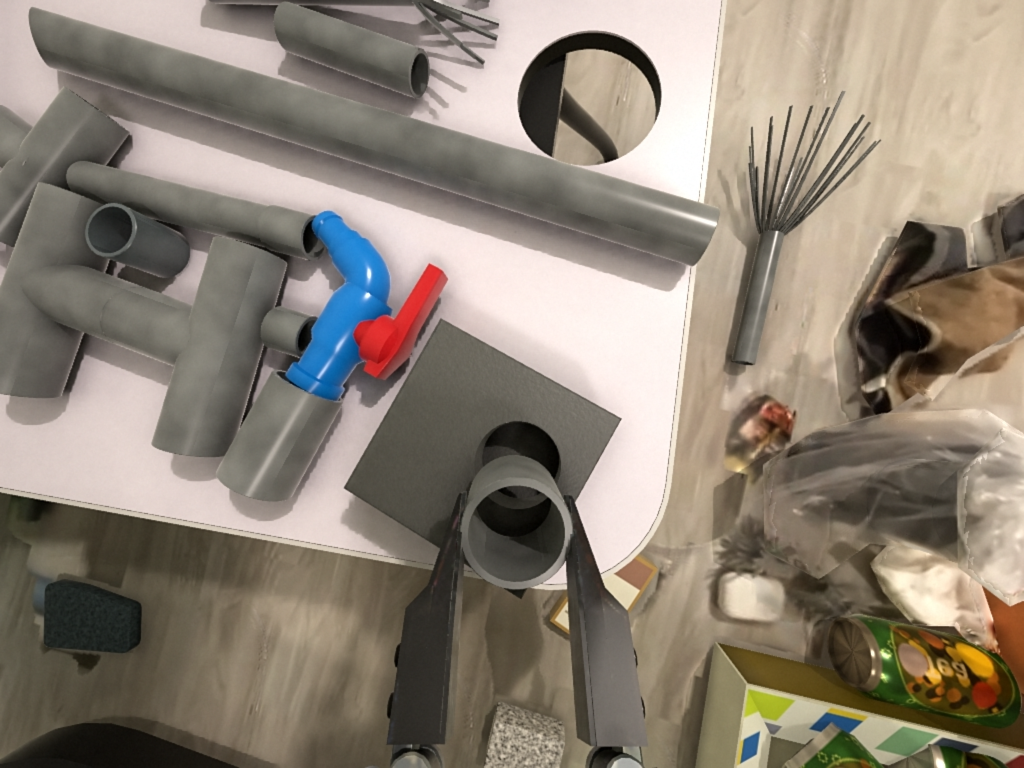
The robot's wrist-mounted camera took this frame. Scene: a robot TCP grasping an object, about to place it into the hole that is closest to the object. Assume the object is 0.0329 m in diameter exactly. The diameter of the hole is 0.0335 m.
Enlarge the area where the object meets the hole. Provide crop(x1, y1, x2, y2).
crop(410, 380, 660, 630)
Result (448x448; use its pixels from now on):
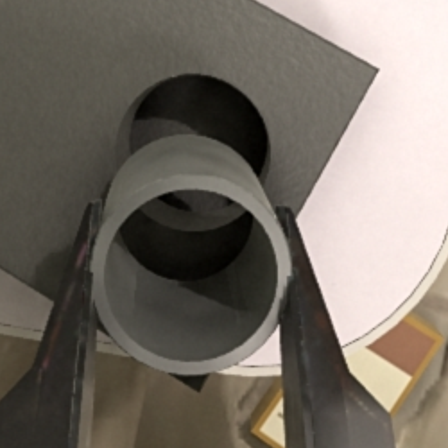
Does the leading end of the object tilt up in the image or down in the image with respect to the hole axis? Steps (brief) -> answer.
Leading end at [185, 213]
30 mm back along its center line: [190, 268]
If it were straight, that would be at [171, 251]
The difference has a component of 17.4 px down in the image
At about 6.17 px/mm, that's 17.4 / 6.17 = 2.8 mm
Its tail end leans asin(2.8 / 30) = 5° that way, so its leading end points up in the image
So: up
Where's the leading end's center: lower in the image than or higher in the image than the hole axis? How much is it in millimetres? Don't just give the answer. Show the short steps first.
Leading end at [185, 213], hole at [192, 152]
Gap along the axis ≈ 5.8 mm
Pushed straight in, it lands at [187, 208]
Its miss has a component of 56.1 px down in the image
Scale that way ≈ 4.72 px/mm
Offset = 56.1 / 4.72 = 11.9 mm
So: lower, 11.9 mm
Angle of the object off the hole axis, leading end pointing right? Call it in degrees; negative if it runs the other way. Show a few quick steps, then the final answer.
Leading end at [185, 213]
30 mm back along its center line: [190, 268]
If it were straight, that would be at [171, 251]
The difference has a component of 18.8 px right
At about 6.01 px/mm, that's 18.8 / 6.01 = 3.1 mm
Its tail end leans asin(3.1 / 30) = 6° that way, so its leading end points left
So: -6
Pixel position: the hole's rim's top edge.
[192, 73]
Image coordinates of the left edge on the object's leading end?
[105, 214]
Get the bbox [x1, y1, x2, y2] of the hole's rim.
[115, 74, 270, 231]
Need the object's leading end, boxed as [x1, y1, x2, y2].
[105, 134, 264, 292]
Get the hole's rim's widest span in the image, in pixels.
158 px
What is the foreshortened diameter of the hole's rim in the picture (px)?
154 px
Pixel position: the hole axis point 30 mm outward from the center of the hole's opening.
[180, 173]
